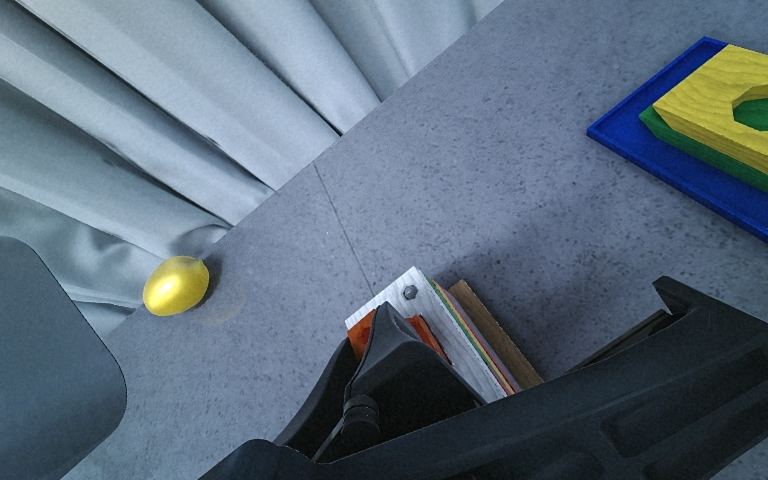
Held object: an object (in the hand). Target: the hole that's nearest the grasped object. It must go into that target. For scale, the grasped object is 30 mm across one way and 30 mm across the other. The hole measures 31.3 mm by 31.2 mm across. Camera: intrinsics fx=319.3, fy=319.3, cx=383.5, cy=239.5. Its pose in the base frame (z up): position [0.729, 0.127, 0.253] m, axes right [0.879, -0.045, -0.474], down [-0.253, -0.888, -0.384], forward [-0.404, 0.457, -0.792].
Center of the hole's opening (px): [412, 354]
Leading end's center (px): [414, 358]
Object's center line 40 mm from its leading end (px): [367, 335]
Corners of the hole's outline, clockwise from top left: [376, 345], [420, 312], [453, 364], [403, 400]
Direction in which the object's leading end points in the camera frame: [0.57, 0.50, 0.65]
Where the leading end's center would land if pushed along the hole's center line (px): [417, 359]
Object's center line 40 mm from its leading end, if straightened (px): [375, 350]
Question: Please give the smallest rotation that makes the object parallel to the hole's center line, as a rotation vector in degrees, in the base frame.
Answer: [10, 6, 0]
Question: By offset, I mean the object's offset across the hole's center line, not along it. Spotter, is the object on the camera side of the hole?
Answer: Yes
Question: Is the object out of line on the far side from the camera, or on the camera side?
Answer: On the camera side, 4 mm.
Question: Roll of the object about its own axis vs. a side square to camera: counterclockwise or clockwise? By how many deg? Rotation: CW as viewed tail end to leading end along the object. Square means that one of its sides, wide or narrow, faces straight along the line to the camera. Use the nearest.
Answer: Clockwise, 32°
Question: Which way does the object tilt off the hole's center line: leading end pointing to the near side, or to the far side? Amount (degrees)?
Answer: Near side, 9°
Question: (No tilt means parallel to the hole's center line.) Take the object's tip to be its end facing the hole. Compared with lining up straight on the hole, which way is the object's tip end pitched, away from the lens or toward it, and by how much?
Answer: Toward the lens, 9°
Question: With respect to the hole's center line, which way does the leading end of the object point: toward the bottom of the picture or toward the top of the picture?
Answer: Down
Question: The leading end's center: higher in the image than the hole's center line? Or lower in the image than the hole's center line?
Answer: Lower
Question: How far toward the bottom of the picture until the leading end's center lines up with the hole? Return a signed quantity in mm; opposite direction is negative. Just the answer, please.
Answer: -2
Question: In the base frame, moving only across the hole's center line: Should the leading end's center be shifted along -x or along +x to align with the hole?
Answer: -x
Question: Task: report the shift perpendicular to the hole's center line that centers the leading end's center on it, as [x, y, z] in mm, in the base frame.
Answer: [-2.9, 2.8, 0.0]
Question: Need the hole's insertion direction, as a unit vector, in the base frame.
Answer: [0.00, 0.00, -1.00]
